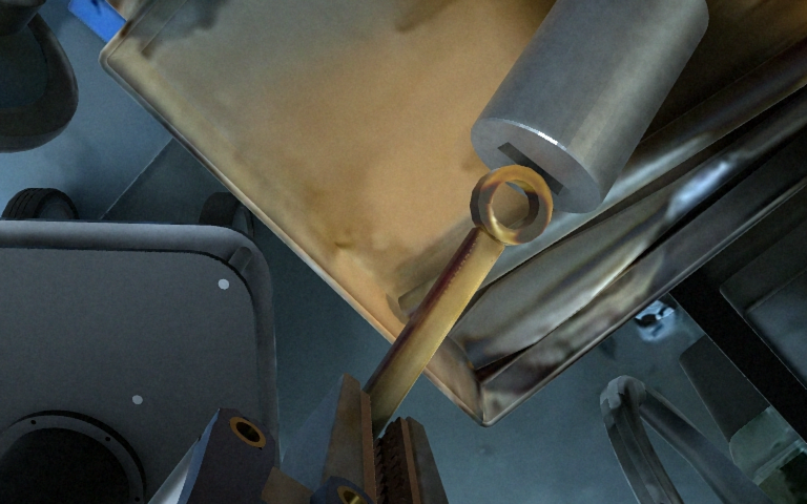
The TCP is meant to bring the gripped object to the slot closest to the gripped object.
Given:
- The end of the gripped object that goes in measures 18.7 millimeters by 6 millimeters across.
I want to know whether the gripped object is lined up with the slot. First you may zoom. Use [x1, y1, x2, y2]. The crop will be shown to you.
[280, 50, 650, 420]
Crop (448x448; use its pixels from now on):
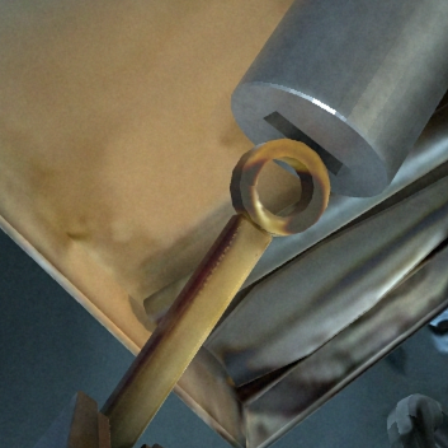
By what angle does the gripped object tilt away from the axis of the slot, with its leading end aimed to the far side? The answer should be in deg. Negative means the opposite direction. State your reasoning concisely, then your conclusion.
If it were straight, the gripped object would be seen about 67° from end-on
It's seen about 71° from end-on
Its tail end leans 71 - 67 = 4° to the far side, so its leading end points to the near side
Answer: -4
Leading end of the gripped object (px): (305, 150)
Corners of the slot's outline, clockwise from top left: (262, 118), (276, 110), (351, 170), (335, 175)
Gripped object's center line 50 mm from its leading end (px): (165, 359)
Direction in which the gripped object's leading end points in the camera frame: [0.56, -0.81, 0.15]
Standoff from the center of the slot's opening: 1.1 mm
